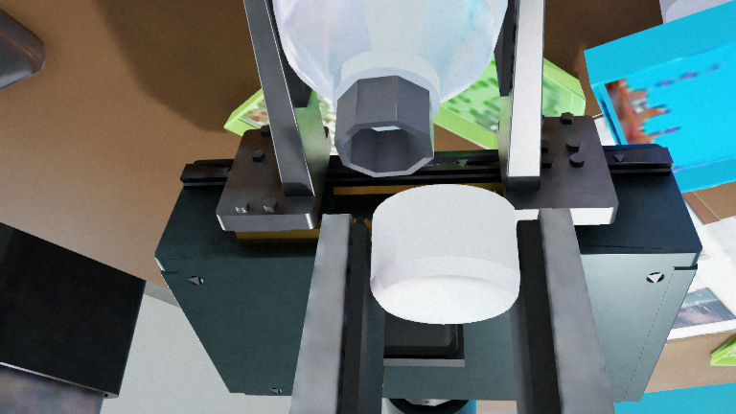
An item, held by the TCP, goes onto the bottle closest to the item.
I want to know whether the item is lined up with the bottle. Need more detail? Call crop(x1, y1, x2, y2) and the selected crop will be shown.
crop(270, 10, 670, 410)
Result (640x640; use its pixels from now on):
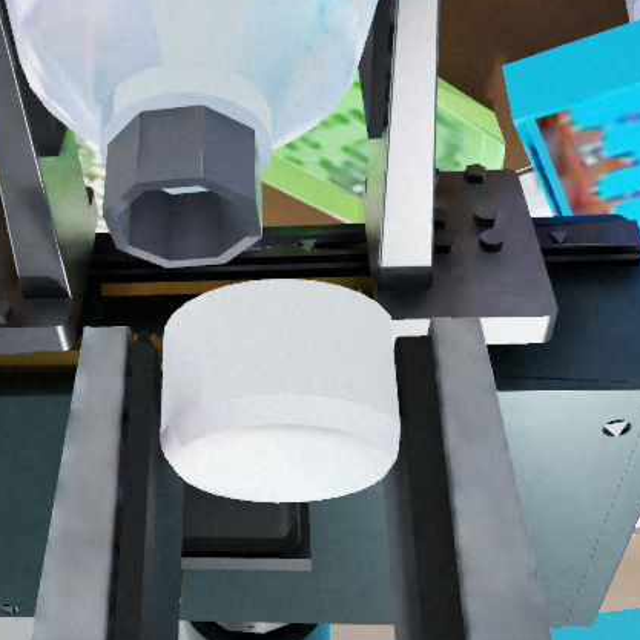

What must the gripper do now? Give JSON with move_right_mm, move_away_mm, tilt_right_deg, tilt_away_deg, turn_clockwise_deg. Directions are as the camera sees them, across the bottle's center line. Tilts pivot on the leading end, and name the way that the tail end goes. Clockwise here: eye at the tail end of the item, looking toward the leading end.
{"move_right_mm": -9.6, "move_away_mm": 1.5, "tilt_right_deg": 0, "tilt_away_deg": 1, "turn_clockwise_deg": 0}
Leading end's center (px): (277, 339)
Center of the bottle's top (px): (182, 225)
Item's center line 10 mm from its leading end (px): (280, 436)
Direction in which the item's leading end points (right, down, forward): [0.04, -0.87, 0.50]
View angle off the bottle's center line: 55 deg
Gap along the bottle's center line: 1.43 cm
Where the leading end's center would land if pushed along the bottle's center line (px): (275, 217)
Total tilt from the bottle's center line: 1 deg
